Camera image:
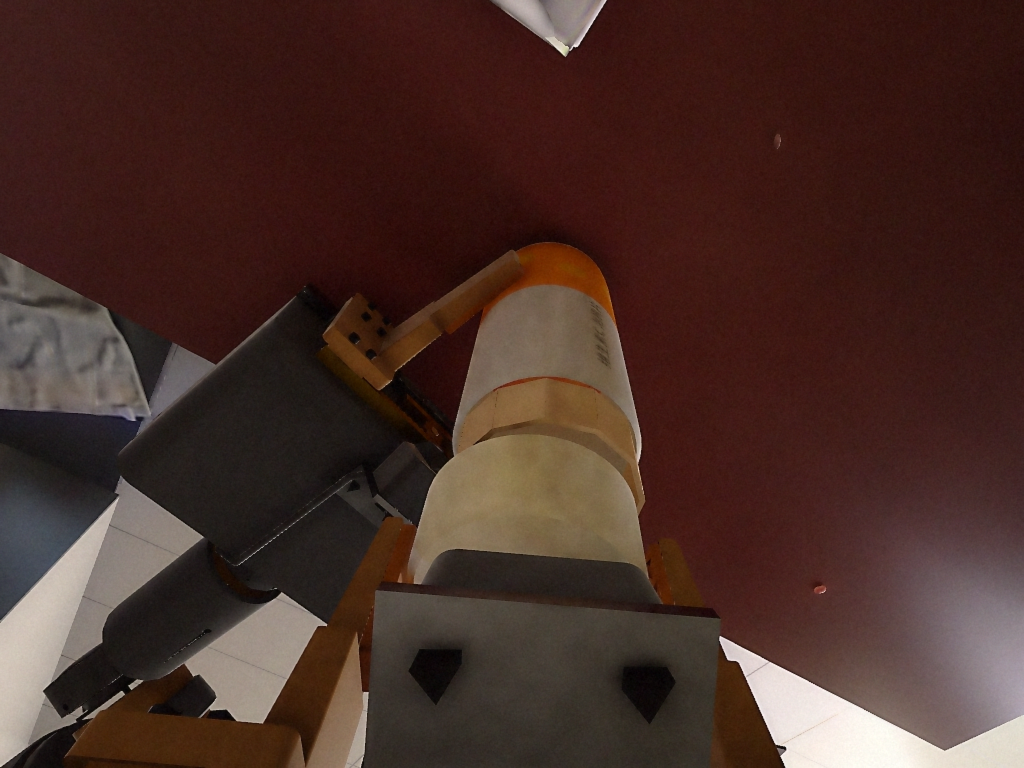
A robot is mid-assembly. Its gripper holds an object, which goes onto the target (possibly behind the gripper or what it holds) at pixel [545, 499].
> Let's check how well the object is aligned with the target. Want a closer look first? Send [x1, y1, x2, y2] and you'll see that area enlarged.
[360, 280, 780, 700]
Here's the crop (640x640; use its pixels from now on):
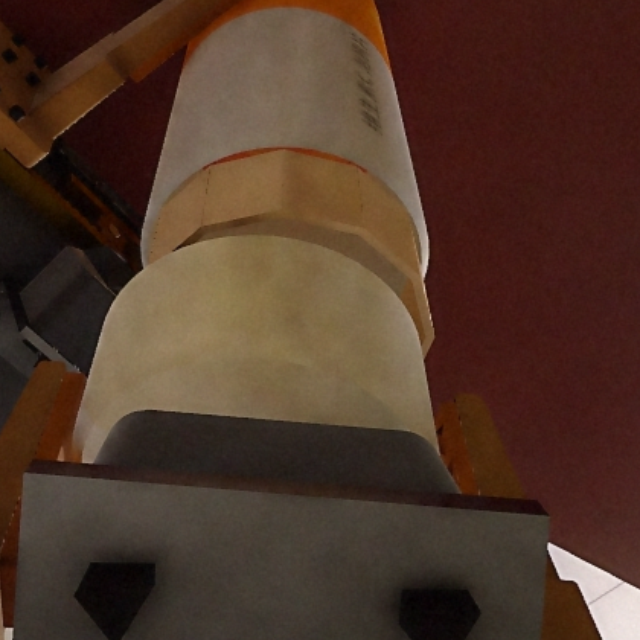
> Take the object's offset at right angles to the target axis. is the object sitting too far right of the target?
no
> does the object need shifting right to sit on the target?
yes
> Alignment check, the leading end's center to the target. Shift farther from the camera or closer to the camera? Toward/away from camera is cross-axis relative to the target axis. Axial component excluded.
Closer
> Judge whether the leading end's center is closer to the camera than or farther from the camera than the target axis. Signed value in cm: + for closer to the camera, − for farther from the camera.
-0.46
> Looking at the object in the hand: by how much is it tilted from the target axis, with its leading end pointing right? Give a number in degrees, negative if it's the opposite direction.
0
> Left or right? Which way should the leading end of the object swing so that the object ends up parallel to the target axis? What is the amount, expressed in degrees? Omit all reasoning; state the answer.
0°
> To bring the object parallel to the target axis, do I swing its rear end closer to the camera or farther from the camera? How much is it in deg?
1° farther
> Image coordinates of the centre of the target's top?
x=282, y=334
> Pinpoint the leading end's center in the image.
x=259, y=365
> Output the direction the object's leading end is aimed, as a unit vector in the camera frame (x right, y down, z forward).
[0.06, -0.50, 0.86]
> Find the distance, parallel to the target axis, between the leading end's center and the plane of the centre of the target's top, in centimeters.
0.25 cm
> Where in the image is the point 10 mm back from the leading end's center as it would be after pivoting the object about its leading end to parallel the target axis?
x=256, y=413
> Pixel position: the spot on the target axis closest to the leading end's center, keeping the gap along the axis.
x=282, y=345
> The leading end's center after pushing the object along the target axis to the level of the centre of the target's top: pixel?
x=259, y=355
